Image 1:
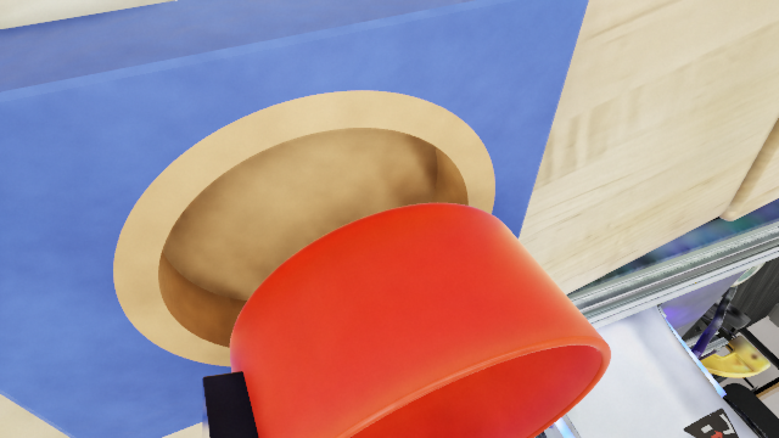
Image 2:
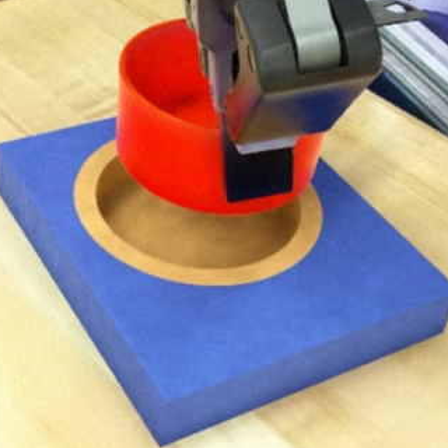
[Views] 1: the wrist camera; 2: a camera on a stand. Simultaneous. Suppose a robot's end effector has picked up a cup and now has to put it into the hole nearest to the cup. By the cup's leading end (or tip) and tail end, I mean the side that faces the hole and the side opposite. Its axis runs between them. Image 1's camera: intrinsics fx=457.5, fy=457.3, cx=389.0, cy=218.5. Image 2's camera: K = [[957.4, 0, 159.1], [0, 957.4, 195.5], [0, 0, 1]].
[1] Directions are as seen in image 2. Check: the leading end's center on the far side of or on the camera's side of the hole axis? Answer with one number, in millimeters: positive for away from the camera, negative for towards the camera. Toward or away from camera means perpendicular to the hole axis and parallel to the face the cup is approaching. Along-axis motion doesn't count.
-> 12.6
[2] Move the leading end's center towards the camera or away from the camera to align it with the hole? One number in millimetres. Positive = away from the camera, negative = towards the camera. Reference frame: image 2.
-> -12.6
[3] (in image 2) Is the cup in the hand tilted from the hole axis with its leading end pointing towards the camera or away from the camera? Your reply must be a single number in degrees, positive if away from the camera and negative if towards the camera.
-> 0
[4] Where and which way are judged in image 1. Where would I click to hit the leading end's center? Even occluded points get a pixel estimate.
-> (380,306)
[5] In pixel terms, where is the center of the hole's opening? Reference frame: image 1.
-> (330,260)
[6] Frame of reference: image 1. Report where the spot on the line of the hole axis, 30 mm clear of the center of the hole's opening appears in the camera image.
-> (377,373)
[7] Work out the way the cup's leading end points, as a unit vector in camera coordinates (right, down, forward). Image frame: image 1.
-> [-0.38, -0.68, 0.63]
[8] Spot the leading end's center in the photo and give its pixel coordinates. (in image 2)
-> (214,154)
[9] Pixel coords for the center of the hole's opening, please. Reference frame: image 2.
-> (198,197)
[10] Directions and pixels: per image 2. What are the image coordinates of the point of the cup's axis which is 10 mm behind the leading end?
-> (218,131)
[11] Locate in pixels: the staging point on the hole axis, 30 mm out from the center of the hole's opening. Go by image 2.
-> (209,128)
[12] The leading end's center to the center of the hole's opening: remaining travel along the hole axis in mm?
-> 10.4 mm
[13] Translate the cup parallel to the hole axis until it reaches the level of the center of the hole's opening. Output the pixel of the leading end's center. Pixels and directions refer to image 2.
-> (211,177)
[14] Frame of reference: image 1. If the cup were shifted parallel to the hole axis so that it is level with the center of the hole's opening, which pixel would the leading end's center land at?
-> (365,274)
